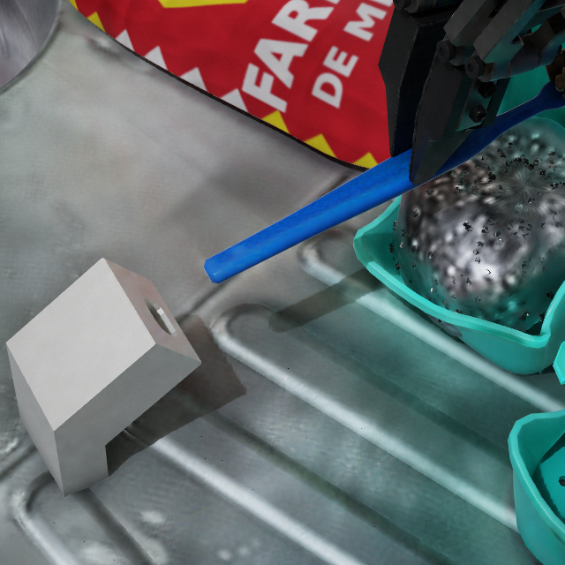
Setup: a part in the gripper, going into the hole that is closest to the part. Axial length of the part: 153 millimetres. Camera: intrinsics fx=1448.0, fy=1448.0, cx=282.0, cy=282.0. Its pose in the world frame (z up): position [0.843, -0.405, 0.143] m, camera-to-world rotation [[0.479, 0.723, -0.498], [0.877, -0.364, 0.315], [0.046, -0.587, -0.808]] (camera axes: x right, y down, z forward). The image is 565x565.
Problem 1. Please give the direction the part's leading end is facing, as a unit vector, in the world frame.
[0.02, -0.99, -0.15]

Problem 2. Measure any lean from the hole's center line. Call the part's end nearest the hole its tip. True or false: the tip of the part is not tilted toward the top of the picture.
False

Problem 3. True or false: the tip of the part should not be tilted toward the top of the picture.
True

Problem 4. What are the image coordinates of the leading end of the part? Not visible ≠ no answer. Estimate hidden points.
(207,274)

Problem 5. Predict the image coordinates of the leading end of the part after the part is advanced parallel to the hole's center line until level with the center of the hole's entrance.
(159,316)

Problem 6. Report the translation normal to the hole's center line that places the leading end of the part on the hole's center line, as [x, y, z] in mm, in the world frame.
[0.3, 0.4, -0.6]

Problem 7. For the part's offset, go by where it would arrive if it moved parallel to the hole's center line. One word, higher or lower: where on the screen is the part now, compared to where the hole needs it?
higher

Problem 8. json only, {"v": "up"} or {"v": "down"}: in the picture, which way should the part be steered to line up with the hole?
{"v": "down"}

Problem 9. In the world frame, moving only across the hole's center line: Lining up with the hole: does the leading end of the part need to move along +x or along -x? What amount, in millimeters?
+x, 0.3 mm

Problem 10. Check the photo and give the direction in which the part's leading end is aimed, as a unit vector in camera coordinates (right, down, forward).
[-0.86, 0.46, -0.20]

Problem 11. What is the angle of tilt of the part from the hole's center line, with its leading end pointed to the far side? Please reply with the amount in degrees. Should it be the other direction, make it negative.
-23

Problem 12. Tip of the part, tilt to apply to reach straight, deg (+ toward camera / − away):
-23°

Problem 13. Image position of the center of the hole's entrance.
(160,317)

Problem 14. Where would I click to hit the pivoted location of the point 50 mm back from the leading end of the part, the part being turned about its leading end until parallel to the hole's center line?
(327,171)

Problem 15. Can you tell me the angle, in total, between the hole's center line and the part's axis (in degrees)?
26°
